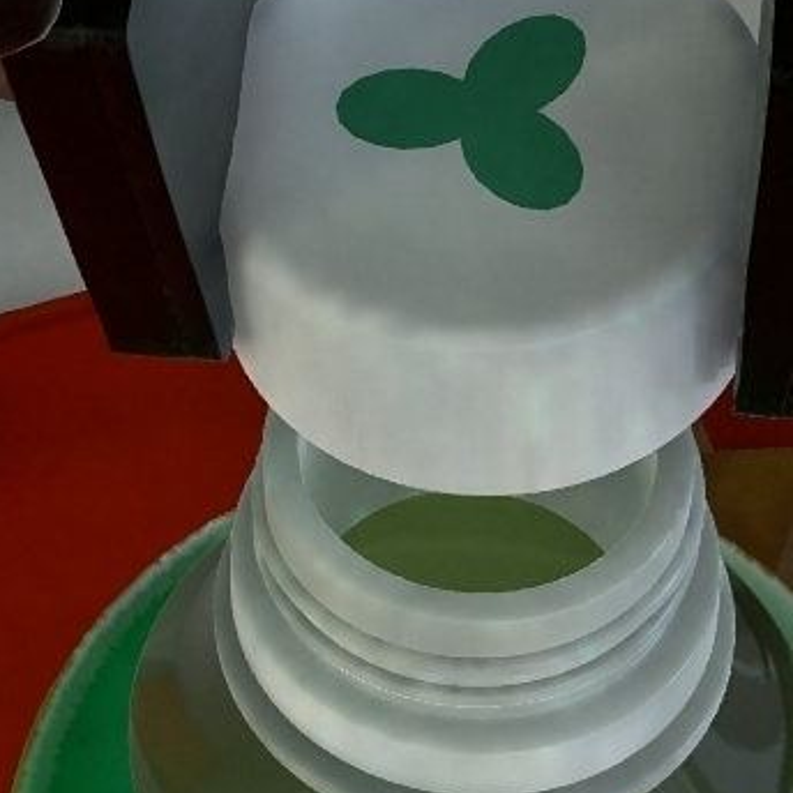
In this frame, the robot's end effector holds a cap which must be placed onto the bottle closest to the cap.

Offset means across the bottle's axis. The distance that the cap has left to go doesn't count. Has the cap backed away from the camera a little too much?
Yes
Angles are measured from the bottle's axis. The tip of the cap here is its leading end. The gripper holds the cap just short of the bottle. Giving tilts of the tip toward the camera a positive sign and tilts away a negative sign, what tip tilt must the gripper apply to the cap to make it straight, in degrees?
+6°
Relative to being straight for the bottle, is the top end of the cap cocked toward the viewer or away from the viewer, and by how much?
Toward the viewer, 6°
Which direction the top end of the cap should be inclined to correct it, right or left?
It should be inclined to the right.
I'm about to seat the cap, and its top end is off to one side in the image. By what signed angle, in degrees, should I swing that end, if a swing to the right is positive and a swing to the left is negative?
2°
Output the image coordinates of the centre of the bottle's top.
(475, 443)
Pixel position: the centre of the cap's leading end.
(486, 274)
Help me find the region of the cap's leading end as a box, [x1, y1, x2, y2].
[221, 63, 765, 504]
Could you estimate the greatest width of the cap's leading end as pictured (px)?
545
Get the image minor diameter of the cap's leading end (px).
438
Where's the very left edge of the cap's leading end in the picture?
(221, 271)
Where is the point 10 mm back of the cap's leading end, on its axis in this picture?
(482, 176)
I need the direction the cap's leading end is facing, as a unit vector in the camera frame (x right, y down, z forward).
[0.25, 0.54, 0.80]
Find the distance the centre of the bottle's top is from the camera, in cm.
19.1 cm
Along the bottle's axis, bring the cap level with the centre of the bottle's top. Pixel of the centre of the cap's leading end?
(481, 395)
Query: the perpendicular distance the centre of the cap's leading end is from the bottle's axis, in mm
4
